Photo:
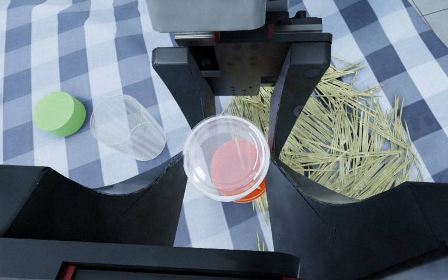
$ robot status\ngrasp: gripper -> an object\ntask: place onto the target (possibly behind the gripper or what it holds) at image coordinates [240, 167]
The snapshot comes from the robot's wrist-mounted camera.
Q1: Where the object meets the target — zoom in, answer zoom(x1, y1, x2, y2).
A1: zoom(140, 90, 310, 260)
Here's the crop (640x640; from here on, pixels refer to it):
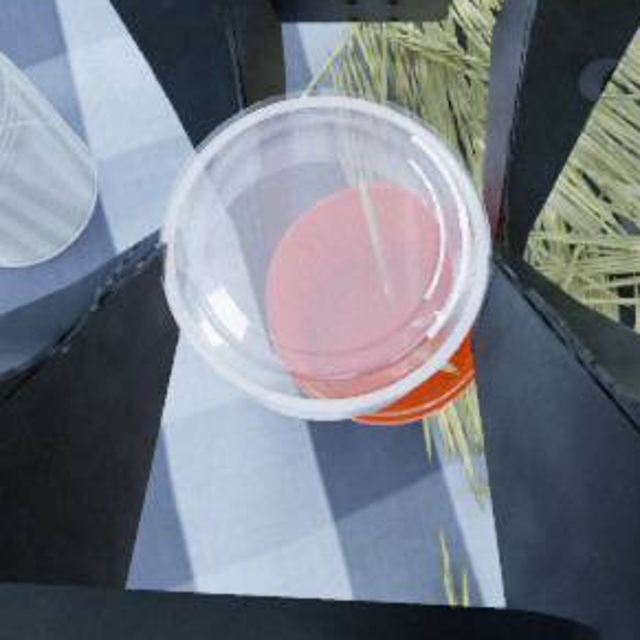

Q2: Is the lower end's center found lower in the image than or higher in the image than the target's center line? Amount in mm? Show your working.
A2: Lower end at [325, 282], target at [380, 293]
Gap along the axis ≈ 12.4 mm
Pushed straight on, it lands at [331, 295]
Its miss has a component of 1.6 px toward the bottom of the picture
Scale that way ≈ 5.15 px/mm
Offset = 1.6 / 5.15 = 0.3 mm
Answer: lower, 0.3 mm

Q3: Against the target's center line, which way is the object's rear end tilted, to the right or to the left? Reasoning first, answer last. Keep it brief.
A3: Lower end at [325, 282]
30 mm back along its center line: [324, 241]
If it were straight, that would be at [307, 241]
The difference has a component of 17.2 px to the right
At about 6.74 px/mm, that's 17.2 / 6.74 = 2.6 mm
Its rear end leans asin(2.6 / 30) = 5° that way, so its lower end points to the left
Answer: right

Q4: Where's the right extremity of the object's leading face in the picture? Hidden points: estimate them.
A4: [460, 282]

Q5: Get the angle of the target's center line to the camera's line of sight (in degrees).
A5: 11°

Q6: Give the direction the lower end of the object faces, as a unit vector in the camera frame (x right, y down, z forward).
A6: [0.01, 0.30, 0.95]
